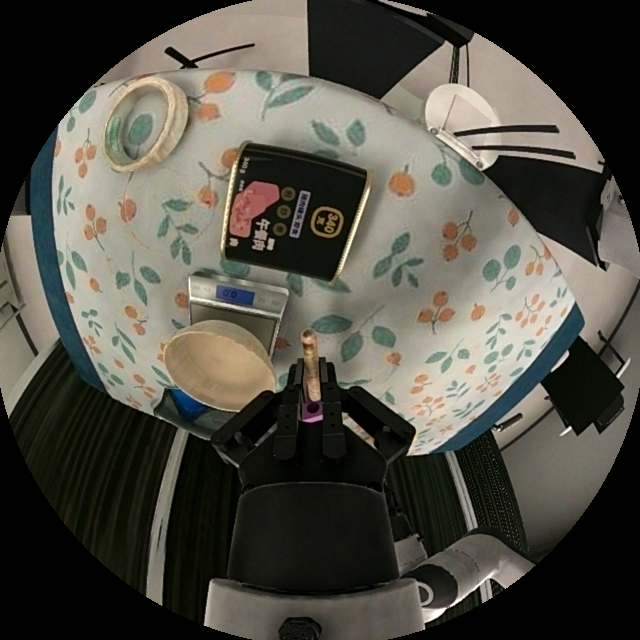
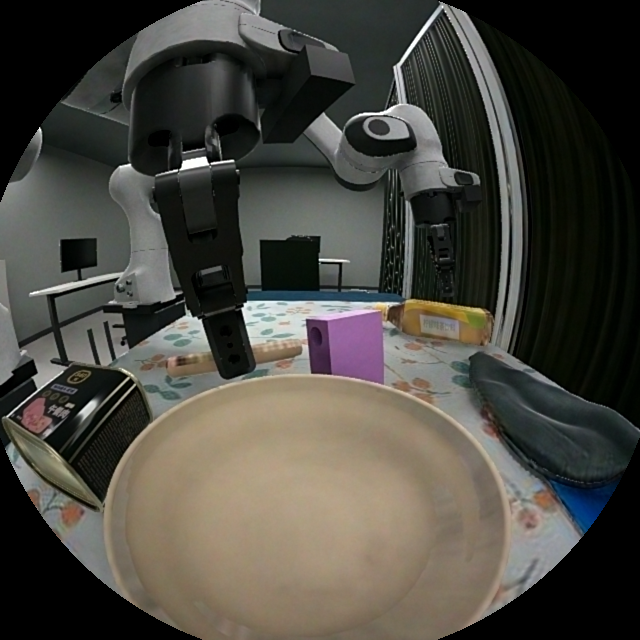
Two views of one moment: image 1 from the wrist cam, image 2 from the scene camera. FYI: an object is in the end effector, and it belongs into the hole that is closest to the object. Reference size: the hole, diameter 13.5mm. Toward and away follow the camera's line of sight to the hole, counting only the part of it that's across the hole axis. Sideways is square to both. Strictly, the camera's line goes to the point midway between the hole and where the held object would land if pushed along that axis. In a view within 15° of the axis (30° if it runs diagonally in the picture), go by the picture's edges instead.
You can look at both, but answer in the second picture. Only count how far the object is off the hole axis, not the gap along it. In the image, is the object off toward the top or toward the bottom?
Bottom

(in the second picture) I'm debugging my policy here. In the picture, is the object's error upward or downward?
Downward

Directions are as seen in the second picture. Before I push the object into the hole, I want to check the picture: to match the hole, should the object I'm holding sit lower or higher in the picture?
higher

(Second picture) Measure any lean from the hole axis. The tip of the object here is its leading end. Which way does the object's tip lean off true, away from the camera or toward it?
Toward

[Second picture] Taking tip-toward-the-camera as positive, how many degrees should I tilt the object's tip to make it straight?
-10 degrees

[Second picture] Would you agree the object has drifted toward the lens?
No

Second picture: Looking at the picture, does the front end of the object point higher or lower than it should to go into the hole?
lower
